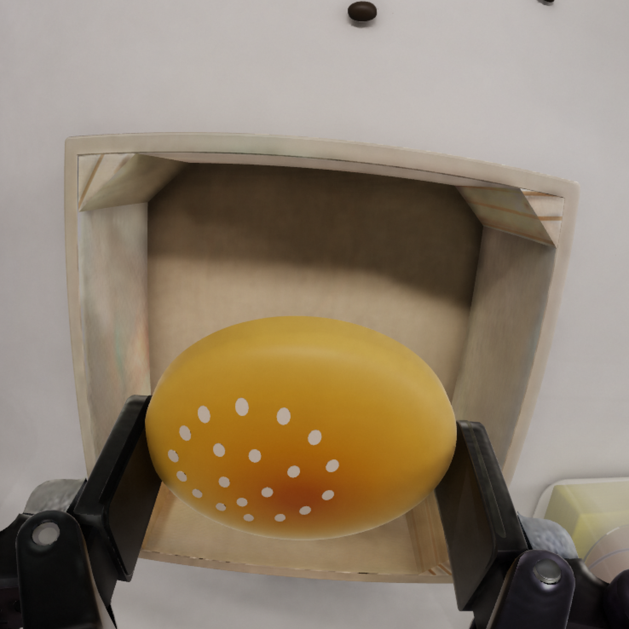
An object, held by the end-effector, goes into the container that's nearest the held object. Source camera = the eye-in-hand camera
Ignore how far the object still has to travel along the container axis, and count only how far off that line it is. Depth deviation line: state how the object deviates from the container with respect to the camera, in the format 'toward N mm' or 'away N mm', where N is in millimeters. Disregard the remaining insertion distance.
toward 1.6 mm
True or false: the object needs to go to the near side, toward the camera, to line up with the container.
False
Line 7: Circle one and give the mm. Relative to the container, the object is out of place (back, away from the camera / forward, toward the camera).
Forward, toward the camera, 1.6 mm
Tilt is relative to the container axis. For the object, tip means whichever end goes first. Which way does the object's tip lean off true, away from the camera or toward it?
Toward
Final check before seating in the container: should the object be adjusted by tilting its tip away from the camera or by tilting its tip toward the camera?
It should be adjusted by tilting its tip 21° away from the camera.
